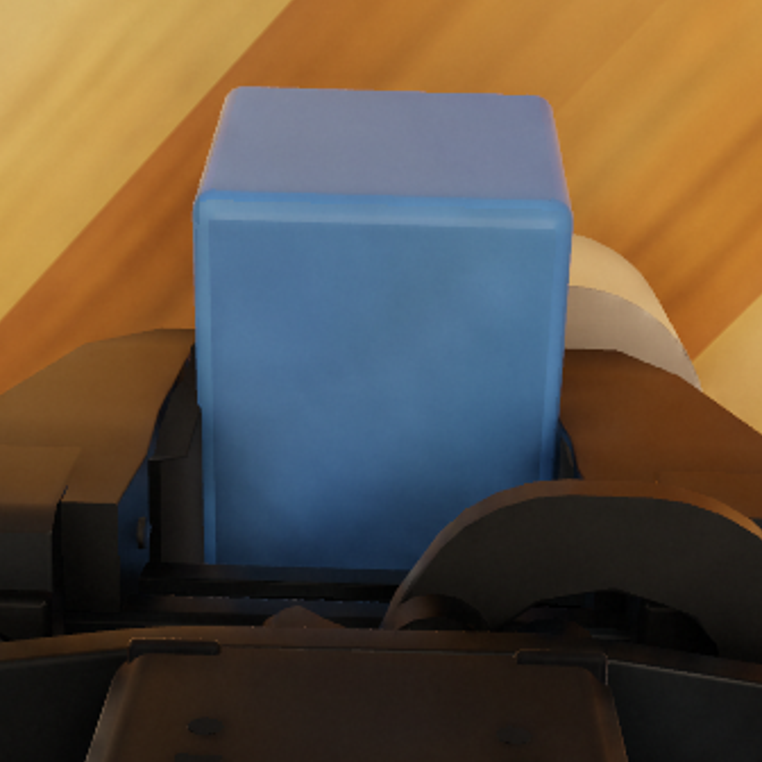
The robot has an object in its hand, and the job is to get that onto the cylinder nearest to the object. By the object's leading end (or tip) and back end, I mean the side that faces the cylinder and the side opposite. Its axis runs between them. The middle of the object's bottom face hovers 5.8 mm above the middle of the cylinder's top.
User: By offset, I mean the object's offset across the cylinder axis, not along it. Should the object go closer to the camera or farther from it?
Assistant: Farther
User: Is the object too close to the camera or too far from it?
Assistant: Too close
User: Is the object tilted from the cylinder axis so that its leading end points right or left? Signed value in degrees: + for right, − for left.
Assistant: 0.7
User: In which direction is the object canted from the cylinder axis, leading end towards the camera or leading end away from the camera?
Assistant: Towards
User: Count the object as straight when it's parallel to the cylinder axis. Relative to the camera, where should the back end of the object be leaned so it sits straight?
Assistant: Toward the camera
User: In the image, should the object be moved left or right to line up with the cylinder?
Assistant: Right
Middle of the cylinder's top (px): (560, 428)
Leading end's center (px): (381, 398)
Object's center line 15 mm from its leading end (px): (378, 470)
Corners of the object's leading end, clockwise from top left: (226, 81), (552, 90), (515, 671), (234, 663)
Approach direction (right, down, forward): [0.01, -0.29, 0.96]
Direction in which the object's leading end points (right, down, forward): [0.01, -0.45, 0.89]
